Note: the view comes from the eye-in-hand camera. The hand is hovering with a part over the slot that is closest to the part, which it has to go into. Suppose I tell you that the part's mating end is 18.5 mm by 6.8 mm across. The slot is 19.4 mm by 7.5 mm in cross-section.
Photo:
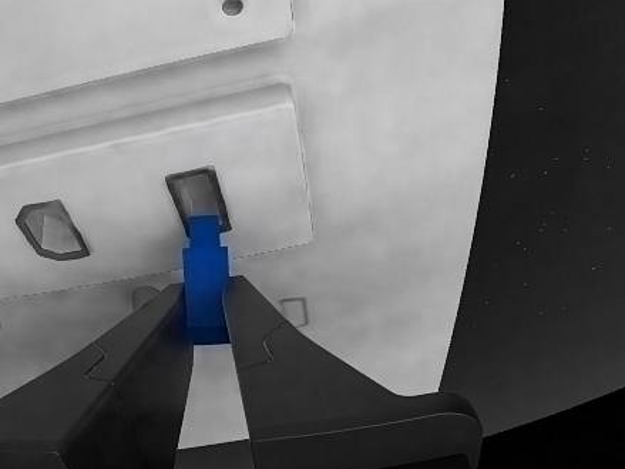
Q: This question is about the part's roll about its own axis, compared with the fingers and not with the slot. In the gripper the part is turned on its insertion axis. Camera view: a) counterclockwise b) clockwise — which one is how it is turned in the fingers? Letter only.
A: b
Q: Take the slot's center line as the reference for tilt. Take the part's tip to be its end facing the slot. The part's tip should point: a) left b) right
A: a
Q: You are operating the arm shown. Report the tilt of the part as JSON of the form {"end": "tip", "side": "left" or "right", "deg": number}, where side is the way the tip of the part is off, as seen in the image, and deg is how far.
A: {"end": "tip", "side": "right", "deg": 3}
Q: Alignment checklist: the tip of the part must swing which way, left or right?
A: left
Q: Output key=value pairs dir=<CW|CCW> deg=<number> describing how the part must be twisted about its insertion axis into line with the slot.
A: dir=CCW deg=10
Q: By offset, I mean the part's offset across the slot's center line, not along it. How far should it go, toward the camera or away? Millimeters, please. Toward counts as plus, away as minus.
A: +10 mm
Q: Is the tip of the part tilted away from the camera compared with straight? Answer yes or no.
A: no
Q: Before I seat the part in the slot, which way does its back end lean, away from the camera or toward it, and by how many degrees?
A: Away from the camera, by 4 degrees.
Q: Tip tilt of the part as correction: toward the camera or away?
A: As correction, the tip should be tilted 4° away from the camera.
